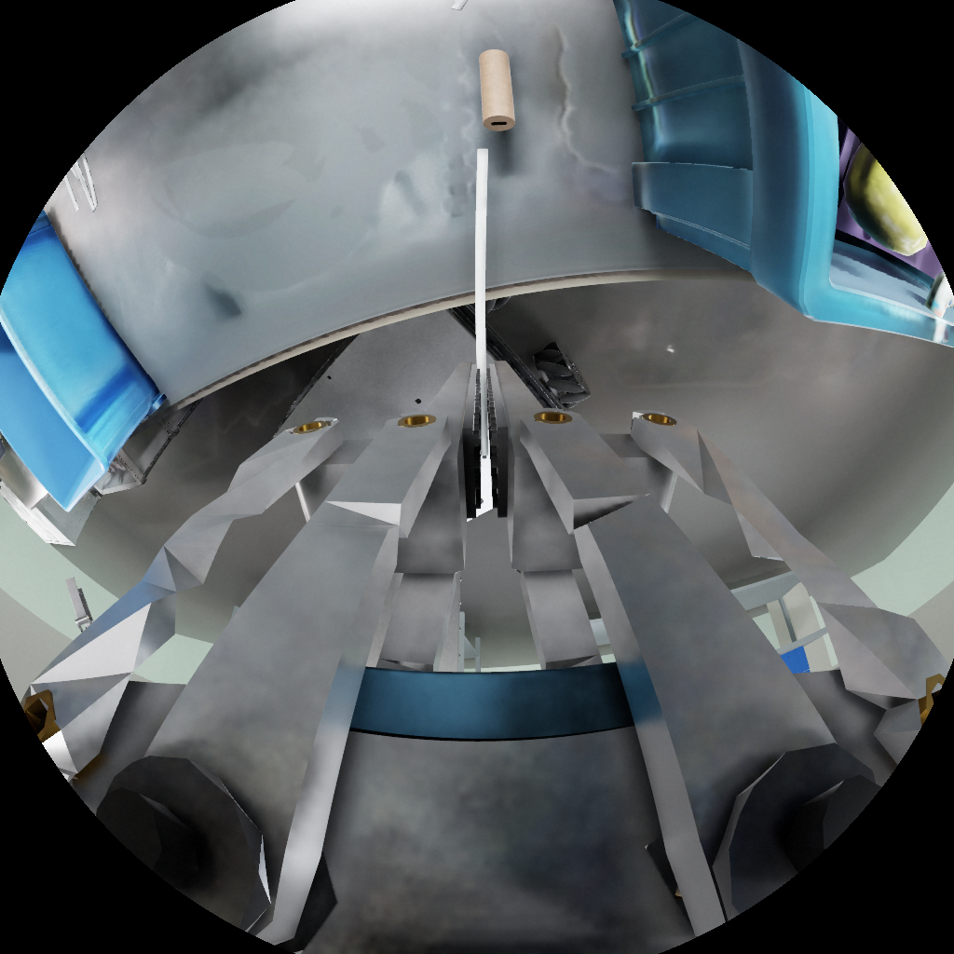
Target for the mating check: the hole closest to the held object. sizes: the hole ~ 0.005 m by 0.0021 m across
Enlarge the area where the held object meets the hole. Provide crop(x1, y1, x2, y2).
crop(440, 100, 570, 230)
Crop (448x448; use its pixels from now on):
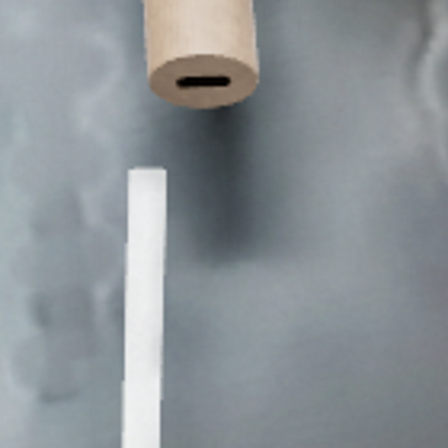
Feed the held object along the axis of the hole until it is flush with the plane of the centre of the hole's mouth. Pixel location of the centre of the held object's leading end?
(144, 106)
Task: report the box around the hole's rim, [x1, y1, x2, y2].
[176, 75, 231, 88]
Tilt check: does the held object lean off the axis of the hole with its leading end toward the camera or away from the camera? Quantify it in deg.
Toward, 15.7 degrees
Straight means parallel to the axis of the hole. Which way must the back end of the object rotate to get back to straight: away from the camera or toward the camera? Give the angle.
Toward the camera, 15.7°
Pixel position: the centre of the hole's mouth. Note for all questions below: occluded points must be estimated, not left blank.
(203, 81)
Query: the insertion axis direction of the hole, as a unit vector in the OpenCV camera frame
[-0.03, -0.93, -0.37]
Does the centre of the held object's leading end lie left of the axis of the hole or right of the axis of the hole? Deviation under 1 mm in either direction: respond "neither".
Left
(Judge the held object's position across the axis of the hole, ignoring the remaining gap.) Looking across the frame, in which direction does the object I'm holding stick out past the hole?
To the left.
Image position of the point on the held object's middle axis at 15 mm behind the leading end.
(149, 306)
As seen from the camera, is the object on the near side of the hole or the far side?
far
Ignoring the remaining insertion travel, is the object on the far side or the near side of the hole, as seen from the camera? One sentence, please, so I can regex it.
It is on the far side.
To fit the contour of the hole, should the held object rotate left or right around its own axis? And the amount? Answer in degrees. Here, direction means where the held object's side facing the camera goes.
Hard to tell from this view: somewhere between 11.0 degrees left and 24.0 degrees right. A closer look or another angle would help.
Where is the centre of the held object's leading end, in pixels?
(147, 169)
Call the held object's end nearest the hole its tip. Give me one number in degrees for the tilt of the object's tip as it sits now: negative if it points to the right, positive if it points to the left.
-2.0°
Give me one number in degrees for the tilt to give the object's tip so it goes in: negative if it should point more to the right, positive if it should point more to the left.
+2.0°
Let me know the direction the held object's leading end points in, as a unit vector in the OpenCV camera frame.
[-0.01, -0.79, -0.61]
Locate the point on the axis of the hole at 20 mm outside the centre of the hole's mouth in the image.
(213, 243)
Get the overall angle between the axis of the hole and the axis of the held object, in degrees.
15.9 degrees
